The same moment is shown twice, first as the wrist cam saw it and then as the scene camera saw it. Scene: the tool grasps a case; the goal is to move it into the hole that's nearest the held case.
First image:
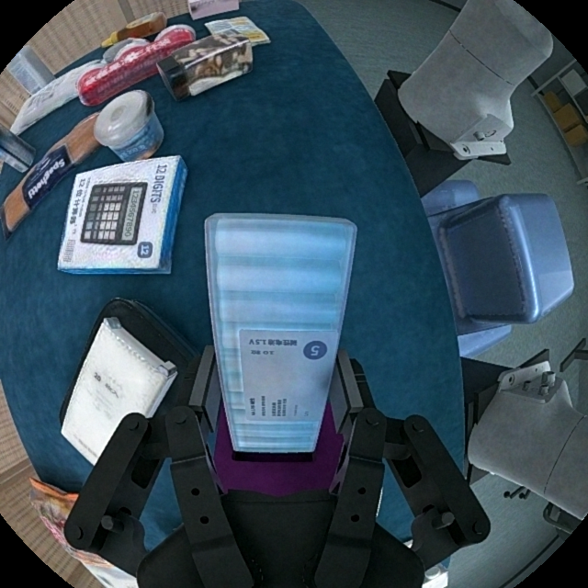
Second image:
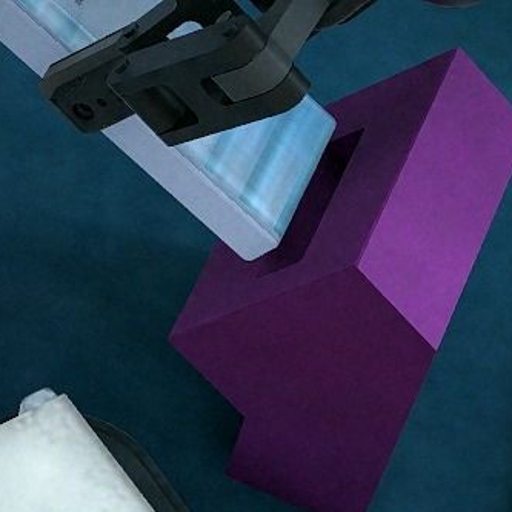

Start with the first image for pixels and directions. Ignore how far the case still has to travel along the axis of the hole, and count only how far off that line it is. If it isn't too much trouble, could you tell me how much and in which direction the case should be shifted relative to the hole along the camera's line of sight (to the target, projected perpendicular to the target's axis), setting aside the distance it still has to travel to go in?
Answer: 2.3 mm toward the camera
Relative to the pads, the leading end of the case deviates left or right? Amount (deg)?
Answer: 0°
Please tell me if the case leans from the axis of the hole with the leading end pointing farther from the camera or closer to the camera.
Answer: closer
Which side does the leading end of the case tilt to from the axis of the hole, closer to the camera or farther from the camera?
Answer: closer
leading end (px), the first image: [274, 444]
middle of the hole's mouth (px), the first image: [274, 449]
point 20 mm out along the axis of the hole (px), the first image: [274, 437]
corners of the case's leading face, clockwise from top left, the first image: [235, 433], [312, 434], [314, 452], [233, 451]
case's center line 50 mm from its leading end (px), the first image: [274, 399]
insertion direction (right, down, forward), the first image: [-0.07, 0.86, 0.51]
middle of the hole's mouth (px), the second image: [310, 202]
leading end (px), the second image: [294, 192]
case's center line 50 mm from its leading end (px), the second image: [175, 81]
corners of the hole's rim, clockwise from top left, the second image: [319, 146], [366, 126], [301, 261], [254, 279]
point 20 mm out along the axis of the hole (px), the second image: [267, 156]
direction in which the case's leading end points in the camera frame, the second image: [0.69, 0.63, 0.34]
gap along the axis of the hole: 5.1 mm
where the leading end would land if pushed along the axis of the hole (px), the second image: [305, 204]
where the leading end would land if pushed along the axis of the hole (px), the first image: [274, 446]
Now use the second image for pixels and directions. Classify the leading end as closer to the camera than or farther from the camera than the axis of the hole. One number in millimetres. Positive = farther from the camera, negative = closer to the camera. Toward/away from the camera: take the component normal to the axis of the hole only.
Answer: 1.6
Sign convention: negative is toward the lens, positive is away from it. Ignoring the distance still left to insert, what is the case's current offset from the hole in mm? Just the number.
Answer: 1.6
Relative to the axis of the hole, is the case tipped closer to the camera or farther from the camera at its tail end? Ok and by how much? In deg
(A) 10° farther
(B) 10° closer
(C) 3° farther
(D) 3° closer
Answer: C
